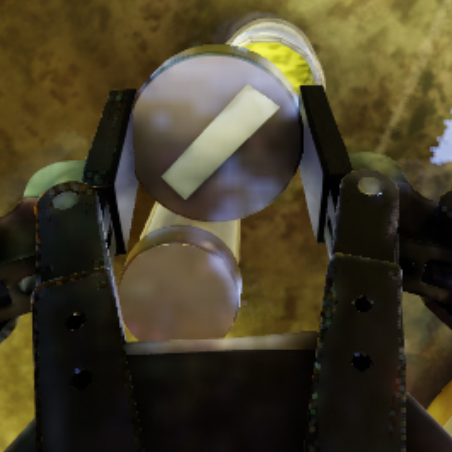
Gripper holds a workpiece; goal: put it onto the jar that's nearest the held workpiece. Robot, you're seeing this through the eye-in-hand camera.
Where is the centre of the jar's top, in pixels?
[265, 97]

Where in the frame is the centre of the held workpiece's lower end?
[219, 126]

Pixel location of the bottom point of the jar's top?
[265, 154]

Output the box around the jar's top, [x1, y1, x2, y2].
[206, 38, 324, 153]

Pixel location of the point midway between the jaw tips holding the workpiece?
[216, 111]

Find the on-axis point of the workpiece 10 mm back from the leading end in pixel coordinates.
[217, 137]

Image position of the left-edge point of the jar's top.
[205, 97]

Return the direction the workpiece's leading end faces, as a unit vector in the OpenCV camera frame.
[-0.03, -0.20, 0.98]

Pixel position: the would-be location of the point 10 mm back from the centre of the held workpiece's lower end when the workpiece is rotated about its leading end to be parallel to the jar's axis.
[216, 136]

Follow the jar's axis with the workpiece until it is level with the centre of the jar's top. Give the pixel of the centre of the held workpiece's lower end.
[225, 102]

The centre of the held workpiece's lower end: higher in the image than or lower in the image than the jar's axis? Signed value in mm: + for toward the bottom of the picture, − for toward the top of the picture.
1.8

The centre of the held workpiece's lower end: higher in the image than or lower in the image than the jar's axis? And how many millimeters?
Lower, 1.8 mm

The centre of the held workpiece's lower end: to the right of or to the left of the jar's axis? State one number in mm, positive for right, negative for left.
-13.2
